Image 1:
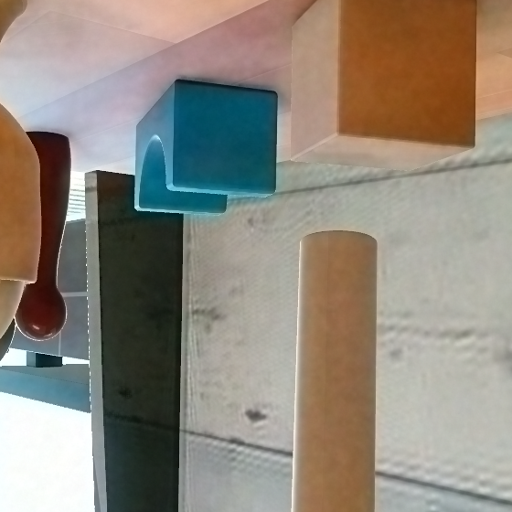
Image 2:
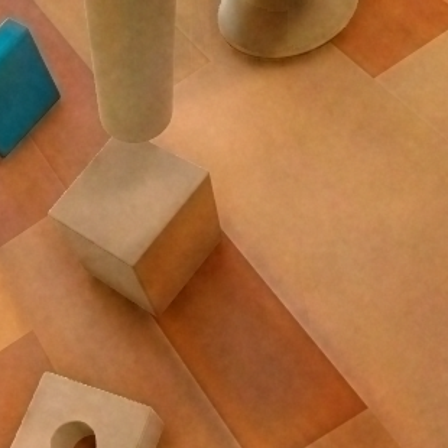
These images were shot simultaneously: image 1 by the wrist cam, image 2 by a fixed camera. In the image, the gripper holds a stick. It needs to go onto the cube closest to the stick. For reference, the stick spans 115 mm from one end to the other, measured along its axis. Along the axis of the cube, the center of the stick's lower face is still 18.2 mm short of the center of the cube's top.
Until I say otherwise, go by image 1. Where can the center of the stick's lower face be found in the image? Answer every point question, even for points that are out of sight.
(338, 241)

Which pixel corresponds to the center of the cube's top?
(378, 155)

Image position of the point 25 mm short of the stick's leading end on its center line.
(337, 365)

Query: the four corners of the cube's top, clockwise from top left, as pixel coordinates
(288, 161), (337, 134), (477, 148), (410, 171)

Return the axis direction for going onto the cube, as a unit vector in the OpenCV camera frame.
[0.02, -1.00, 0.02]

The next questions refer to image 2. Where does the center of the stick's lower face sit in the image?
(136, 113)

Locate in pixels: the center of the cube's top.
(125, 192)

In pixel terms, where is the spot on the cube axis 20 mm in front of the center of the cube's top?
(101, 136)

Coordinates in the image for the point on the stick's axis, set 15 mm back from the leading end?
(131, 59)

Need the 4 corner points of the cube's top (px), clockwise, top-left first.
(119, 125), (211, 170), (132, 267), (45, 213)

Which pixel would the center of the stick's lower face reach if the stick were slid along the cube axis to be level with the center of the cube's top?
(154, 166)

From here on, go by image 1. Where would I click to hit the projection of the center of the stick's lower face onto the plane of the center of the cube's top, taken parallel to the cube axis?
(339, 150)

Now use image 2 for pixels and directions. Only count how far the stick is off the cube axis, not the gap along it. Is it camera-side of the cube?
No.

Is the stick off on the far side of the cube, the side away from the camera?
Yes

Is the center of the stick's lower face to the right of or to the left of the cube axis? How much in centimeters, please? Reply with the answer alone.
0.85 cm right

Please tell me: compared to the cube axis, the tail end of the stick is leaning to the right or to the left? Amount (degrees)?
9° right

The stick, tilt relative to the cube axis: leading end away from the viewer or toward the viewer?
away

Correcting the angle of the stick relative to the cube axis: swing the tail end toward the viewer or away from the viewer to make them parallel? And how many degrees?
7° away

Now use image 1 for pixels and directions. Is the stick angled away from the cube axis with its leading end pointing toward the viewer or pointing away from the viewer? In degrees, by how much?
11° away
